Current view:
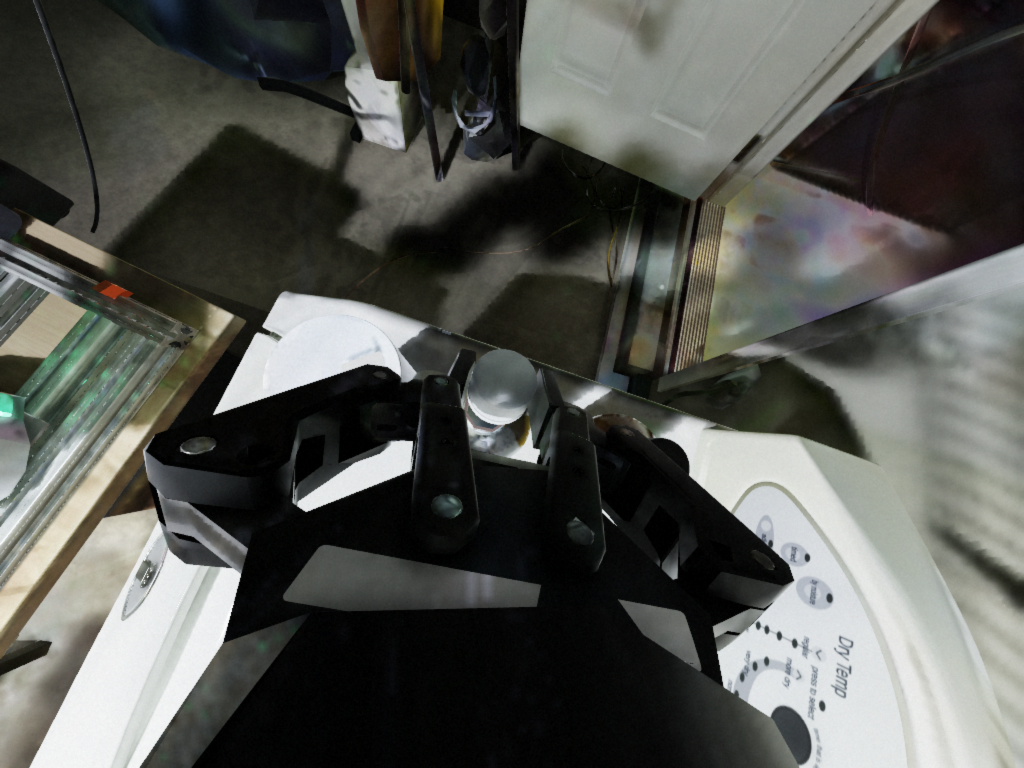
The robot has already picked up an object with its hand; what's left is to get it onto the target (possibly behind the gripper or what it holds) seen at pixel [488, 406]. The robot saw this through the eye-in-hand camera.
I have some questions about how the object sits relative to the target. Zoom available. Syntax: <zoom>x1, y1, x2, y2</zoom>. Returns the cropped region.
<zoom>450, 340, 560, 450</zoom>
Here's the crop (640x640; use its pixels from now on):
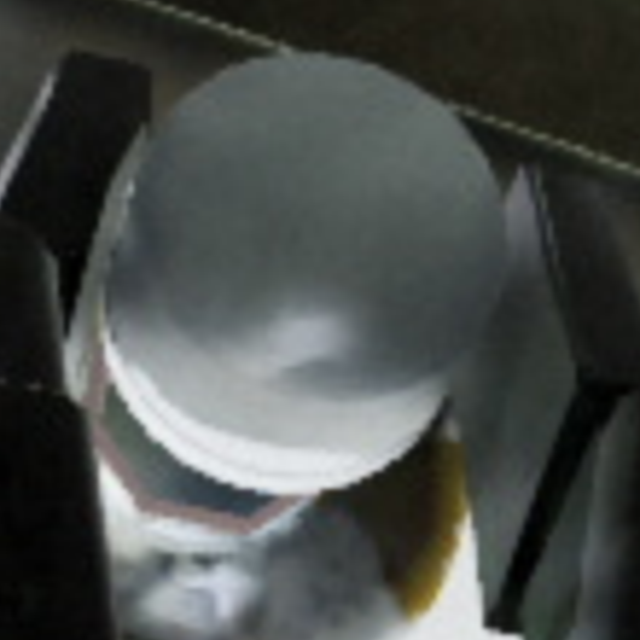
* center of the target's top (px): [223, 389]
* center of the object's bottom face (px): [280, 320]
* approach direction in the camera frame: [-0.11, 0.19, 0.98]
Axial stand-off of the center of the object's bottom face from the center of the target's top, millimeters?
Hard to tell from nearly end-on: roughly 0 to 10 mm. A look from the side would settle it.
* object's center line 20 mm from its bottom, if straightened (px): [299, 279]
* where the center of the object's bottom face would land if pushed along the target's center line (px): [275, 331]
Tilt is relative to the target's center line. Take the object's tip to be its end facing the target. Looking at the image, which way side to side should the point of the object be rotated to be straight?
Right
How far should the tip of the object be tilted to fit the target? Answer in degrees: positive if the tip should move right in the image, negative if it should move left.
+7°
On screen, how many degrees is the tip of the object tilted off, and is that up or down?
14°, down
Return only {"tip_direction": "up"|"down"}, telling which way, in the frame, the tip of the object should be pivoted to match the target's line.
{"tip_direction": "up"}
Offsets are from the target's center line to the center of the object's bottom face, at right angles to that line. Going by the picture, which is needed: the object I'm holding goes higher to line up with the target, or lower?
lower
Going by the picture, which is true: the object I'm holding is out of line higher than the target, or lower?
higher
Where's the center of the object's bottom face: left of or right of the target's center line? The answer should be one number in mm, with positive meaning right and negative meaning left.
5
